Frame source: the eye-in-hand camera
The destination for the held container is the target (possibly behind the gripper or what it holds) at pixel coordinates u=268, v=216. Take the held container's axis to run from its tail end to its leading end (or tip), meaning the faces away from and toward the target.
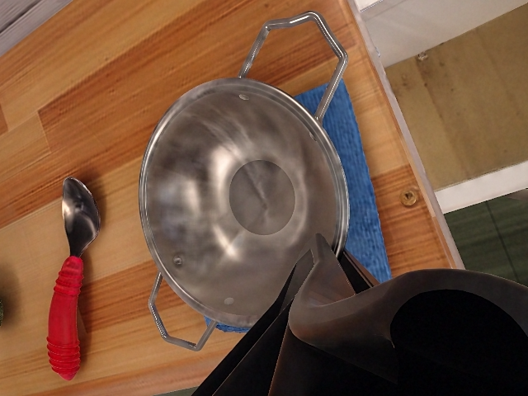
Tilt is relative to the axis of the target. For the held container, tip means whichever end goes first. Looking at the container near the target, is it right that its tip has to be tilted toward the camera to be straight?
No
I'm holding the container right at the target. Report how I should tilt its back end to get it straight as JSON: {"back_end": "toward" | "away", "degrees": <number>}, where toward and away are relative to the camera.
{"back_end": "toward", "degrees": 9}
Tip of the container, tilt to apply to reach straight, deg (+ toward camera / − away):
-9°
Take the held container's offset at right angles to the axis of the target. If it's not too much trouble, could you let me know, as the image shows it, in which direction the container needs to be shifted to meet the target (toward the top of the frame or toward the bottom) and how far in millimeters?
Toward the bottom of the frame, 9.6 mm
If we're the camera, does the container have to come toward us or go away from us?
away from us
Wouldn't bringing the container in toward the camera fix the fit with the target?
No
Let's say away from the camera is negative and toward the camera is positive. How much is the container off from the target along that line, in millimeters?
+3.6 mm
